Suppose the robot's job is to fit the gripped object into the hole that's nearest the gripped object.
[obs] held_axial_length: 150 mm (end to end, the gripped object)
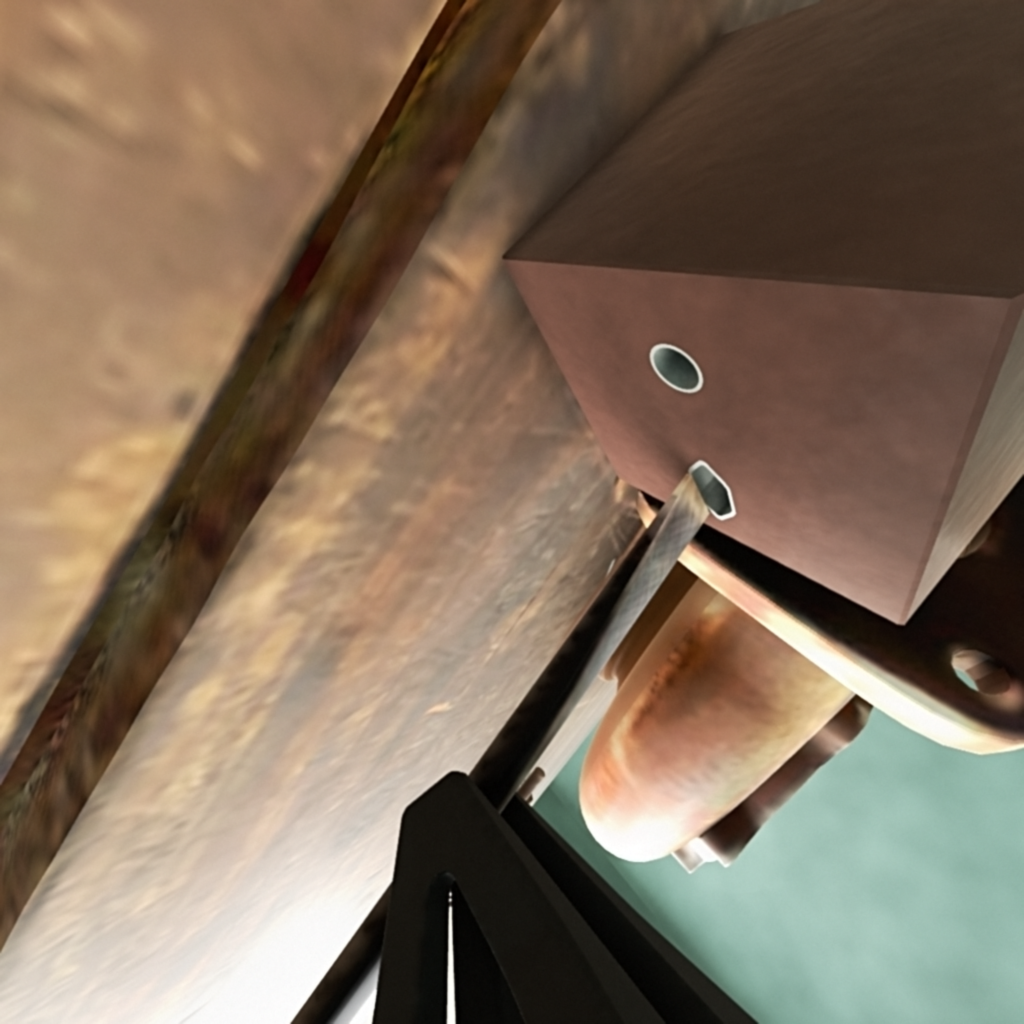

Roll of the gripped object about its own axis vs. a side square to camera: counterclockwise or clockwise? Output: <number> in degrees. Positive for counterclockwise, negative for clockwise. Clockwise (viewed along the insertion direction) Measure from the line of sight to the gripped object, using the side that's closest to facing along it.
+28
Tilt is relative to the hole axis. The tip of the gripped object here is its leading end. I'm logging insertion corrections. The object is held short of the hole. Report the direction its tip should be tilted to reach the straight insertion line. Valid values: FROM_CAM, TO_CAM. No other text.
FROM_CAM
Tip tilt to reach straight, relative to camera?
2° away from the camera.
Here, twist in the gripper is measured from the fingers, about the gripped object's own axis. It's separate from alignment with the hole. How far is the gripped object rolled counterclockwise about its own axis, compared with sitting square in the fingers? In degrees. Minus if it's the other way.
-1
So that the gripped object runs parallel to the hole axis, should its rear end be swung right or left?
Left
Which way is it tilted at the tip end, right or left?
left
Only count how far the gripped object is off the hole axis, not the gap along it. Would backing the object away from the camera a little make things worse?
Yes
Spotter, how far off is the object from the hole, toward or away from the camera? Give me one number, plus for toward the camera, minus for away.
-2.9 mm
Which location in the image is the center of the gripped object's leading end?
[698, 494]
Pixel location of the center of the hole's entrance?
[711, 492]
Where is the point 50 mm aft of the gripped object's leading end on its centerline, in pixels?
[560, 687]
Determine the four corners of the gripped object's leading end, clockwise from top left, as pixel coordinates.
[685, 472], [691, 474], [710, 514], [704, 511]
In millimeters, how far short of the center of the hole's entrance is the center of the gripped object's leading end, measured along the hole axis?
0.9 mm
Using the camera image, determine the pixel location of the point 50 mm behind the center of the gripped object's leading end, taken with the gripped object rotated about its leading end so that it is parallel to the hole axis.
[542, 672]
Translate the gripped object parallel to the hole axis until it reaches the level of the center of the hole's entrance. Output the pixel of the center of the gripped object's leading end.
[701, 491]
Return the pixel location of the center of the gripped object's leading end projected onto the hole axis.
[709, 495]
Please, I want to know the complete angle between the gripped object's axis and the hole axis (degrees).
6°
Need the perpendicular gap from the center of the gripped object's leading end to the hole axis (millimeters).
3.3 mm
